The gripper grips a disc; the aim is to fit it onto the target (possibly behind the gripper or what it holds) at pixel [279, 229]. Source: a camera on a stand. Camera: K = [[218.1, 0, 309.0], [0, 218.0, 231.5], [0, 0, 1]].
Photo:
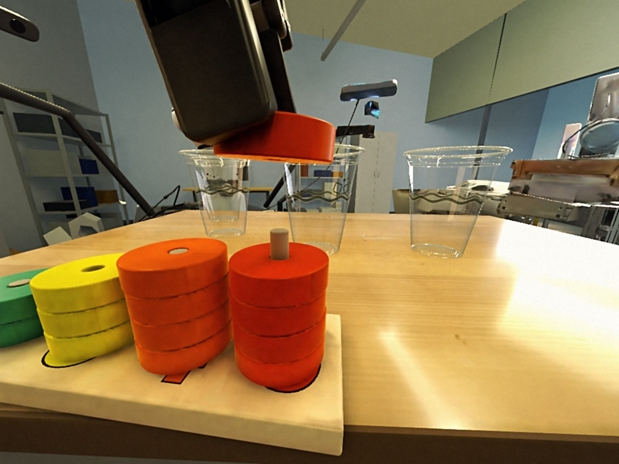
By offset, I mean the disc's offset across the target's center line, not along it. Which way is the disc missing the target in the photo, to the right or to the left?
It's missing it to the left.
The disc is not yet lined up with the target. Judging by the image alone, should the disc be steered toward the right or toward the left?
Toward the right
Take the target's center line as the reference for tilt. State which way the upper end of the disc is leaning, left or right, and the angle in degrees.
Right, 3 degrees
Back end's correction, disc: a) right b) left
b
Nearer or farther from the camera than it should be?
nearer
